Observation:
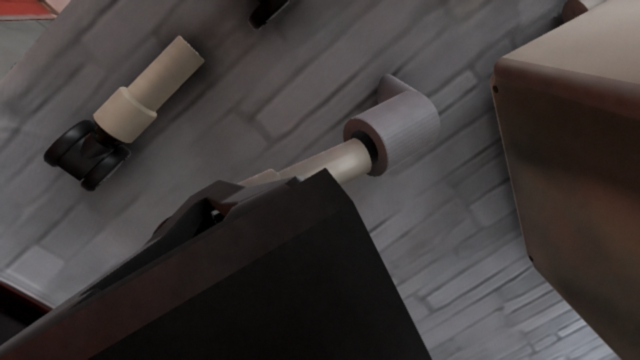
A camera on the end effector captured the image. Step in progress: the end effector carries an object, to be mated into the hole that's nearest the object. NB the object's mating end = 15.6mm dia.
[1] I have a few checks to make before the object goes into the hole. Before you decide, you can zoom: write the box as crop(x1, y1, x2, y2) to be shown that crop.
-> crop(310, 80, 410, 180)
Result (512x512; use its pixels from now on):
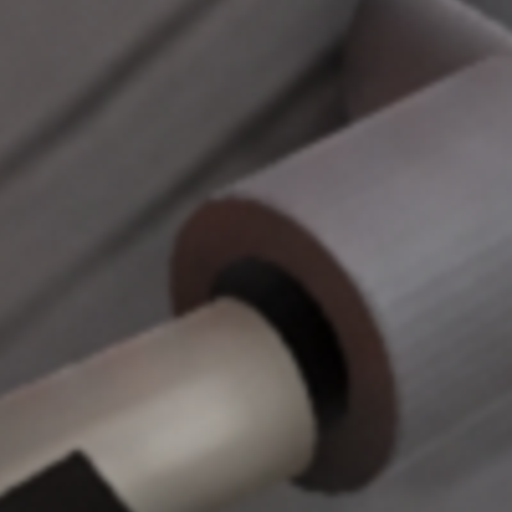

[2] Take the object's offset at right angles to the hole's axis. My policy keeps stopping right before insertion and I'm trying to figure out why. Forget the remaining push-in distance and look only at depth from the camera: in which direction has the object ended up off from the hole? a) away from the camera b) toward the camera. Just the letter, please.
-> a

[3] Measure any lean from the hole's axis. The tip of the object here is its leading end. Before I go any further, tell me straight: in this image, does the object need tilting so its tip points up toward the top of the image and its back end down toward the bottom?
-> Yes

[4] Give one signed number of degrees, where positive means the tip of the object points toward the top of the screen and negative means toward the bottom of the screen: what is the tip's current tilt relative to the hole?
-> -5

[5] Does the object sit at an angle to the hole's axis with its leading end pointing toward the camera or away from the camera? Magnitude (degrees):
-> Toward, 10°

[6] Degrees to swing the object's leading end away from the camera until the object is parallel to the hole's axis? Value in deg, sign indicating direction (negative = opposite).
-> 10

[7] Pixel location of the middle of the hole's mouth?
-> [276, 350]

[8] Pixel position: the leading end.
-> [264, 385]

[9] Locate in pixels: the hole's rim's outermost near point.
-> [329, 319]

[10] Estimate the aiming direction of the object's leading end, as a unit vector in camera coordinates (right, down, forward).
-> [0.88, -0.41, 0.25]

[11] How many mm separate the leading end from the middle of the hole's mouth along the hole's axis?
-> 1.7 mm

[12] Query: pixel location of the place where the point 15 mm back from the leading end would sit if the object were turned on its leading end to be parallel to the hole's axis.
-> [124, 465]

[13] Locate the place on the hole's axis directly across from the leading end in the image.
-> [261, 358]
